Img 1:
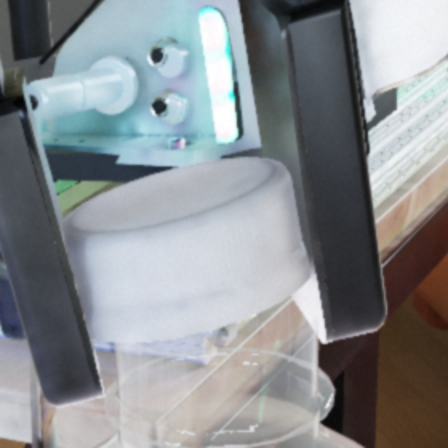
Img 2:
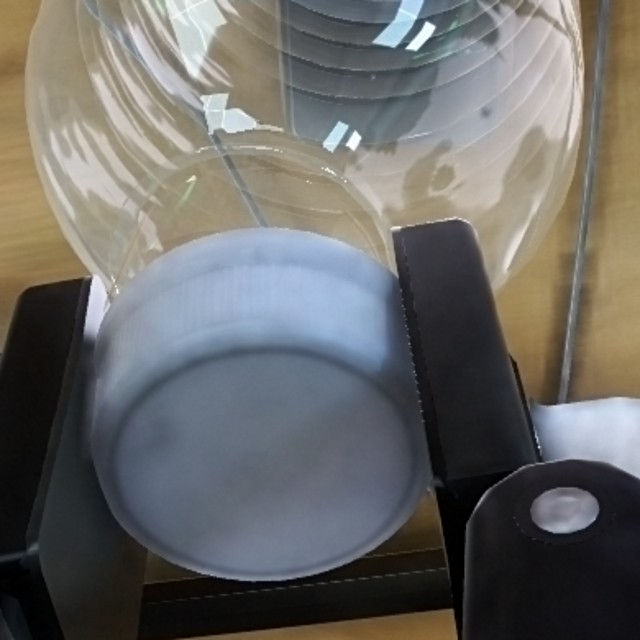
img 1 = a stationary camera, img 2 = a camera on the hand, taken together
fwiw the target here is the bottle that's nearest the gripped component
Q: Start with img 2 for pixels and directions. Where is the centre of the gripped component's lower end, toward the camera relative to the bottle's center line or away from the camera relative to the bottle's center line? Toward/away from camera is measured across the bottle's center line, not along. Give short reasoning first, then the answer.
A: Img 2: leading end at (264, 367), bottle at (255, 284)
Img 1: leading end at (188, 293), bottle at (215, 386)
Let g be the gap along the axis, d the offset away from img 2's camera, and s the offset to the right in img 2
s ≈ 2.6 mm
In img 2 it looks 6.5 mm out along the axis: 0.58 g + 0.81 d - 0.01 s = 6.5
In img 1 it looks 11.2 mm out along the axis: 0.91 g + 0.41 d + 0.1 s = 11.2
Solving: g = 12.4 mm, d = -0.8 mm
Answer: toward

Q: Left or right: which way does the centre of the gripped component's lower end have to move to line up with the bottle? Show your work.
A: Leading end at (264, 367), bottle at (255, 284)
Gap along the axis ≈ 12.4 mm
Pushed straight on, it lands at (284, 283)
Its miss has a component of 28.4 px right
Scale that way ≈ 11.01 px/mm
Offset = 28.4 / 11.01 = 2.6 mm
Answer: left

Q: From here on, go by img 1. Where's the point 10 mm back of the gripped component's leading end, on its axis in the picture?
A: (171, 213)

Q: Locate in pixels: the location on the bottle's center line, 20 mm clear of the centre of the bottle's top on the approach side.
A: (210, 229)

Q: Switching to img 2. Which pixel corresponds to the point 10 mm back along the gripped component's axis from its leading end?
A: (266, 448)

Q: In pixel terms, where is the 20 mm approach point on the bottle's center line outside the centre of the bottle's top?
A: (217, 425)

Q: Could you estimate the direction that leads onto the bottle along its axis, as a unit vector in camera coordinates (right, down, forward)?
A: [0.10, -0.54, 0.83]

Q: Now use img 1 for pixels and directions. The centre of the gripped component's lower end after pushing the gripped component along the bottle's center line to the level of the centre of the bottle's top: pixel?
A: (192, 388)
